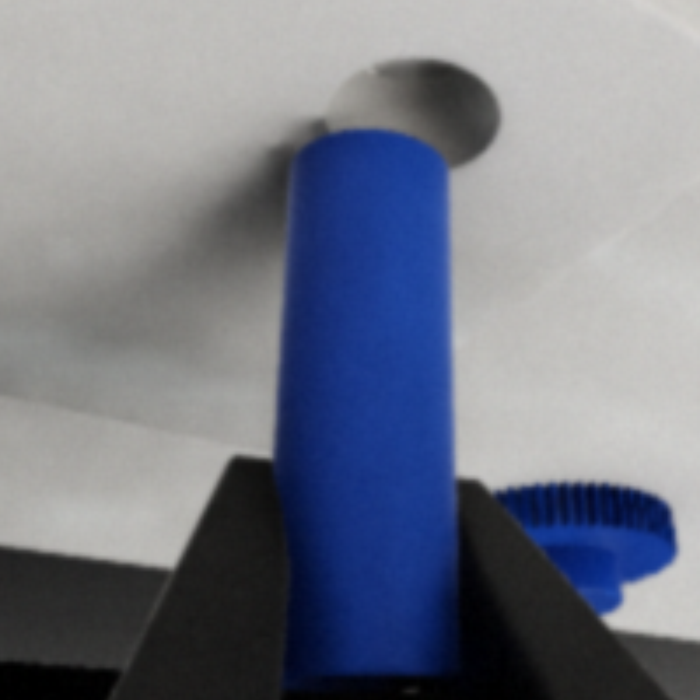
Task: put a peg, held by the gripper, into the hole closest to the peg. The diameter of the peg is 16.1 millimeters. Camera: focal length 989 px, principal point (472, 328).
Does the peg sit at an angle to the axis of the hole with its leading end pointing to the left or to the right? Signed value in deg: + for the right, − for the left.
+1
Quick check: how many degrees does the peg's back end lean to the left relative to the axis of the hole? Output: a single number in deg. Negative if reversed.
+1
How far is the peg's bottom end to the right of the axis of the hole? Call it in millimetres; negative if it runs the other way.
-4
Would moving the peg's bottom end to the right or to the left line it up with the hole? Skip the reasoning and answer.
right
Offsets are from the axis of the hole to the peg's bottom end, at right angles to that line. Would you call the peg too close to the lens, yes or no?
No
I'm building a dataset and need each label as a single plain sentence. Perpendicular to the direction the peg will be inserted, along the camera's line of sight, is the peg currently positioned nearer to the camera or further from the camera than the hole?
It is positioned further from the camera.
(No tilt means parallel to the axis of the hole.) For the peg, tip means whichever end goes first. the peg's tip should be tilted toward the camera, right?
no
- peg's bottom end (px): (370, 172)
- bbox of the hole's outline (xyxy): [327, 59, 498, 176]
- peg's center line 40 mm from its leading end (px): (363, 570)
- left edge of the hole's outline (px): (326, 122)
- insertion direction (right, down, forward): [-0.05, -0.87, 0.50]
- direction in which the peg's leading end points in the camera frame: [-0.03, -0.91, 0.42]
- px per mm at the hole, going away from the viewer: 6.9
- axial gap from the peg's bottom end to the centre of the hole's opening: 2 mm
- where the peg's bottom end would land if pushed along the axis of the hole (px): (370, 158)
